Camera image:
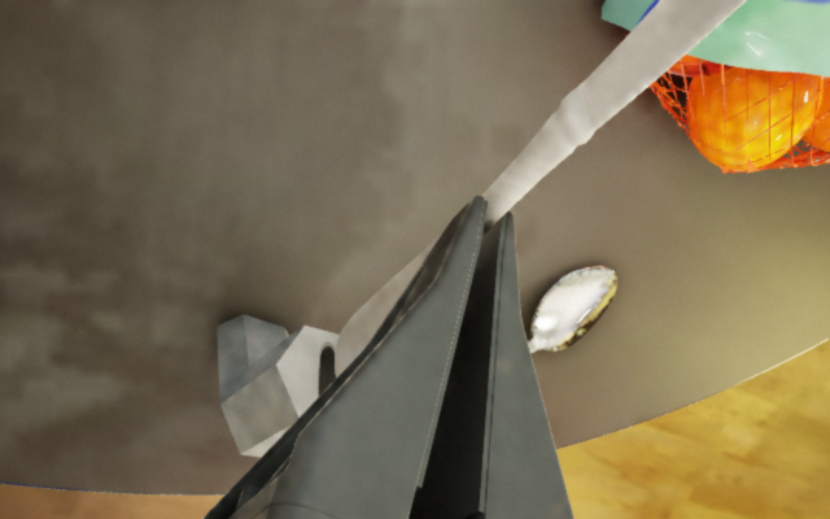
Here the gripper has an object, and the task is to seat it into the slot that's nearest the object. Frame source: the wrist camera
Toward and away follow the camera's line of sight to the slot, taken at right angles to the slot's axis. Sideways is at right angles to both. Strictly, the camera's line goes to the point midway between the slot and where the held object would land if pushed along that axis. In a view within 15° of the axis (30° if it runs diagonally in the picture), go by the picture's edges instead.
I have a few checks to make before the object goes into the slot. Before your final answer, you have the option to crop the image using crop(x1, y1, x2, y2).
crop(290, 270, 450, 430)
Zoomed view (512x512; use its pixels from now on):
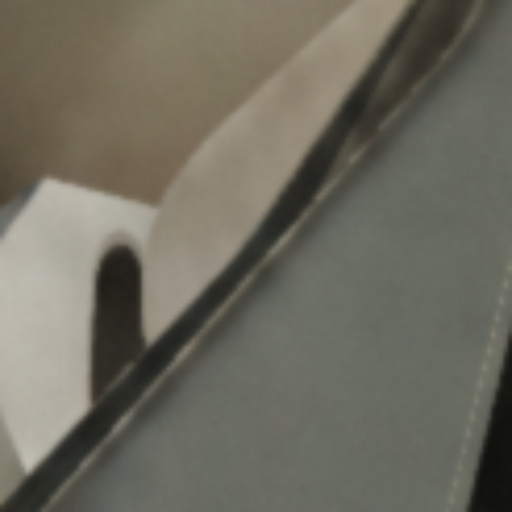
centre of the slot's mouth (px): (118, 341)
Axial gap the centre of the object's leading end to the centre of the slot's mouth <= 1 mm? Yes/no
no
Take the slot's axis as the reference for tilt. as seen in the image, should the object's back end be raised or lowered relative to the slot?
it should be lowered.
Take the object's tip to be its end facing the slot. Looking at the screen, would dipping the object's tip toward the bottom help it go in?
No
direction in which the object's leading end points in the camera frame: [-0.49, 0.54, 0.69]
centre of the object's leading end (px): (152, 306)
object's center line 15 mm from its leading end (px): (219, 236)
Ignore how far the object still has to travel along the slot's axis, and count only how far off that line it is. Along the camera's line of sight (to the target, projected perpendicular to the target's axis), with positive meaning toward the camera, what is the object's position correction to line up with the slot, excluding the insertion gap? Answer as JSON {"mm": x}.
{"mm": -4.7}
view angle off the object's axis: 36.2°
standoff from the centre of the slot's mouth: 14.0 mm
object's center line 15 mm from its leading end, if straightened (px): (235, 253)
